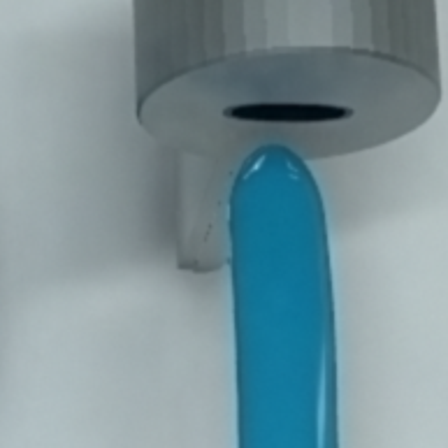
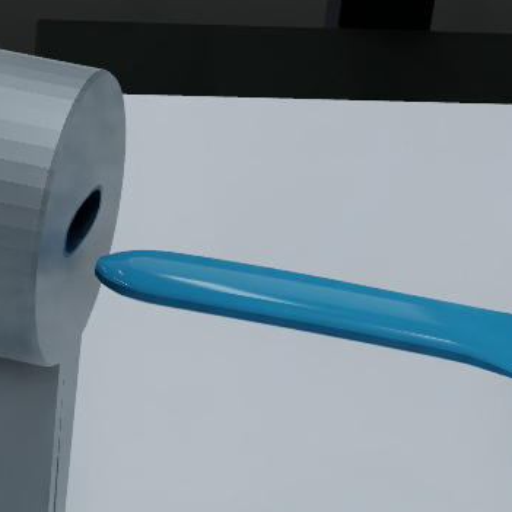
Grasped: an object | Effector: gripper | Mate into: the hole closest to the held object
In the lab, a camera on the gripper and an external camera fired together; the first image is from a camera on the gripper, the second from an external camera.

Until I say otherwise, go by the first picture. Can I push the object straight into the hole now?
Not yet. Move the object 2 mm to the right and 5 mm nearer to the camera. Then slide it straight in.
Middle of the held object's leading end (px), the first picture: (273, 147)
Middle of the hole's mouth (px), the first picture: (288, 112)
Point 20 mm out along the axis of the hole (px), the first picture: (296, 276)
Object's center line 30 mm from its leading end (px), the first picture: (284, 388)
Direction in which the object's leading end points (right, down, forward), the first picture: [-0.04, -0.98, 0.20]
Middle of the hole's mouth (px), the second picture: (83, 220)
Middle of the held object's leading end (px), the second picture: (98, 265)
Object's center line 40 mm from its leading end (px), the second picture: (425, 325)
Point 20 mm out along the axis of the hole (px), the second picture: (246, 253)
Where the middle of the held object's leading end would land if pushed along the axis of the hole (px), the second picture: (78, 261)
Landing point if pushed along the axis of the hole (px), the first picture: (272, 127)
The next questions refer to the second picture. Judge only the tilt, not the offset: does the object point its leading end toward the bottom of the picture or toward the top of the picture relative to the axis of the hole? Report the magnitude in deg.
Down, 1°
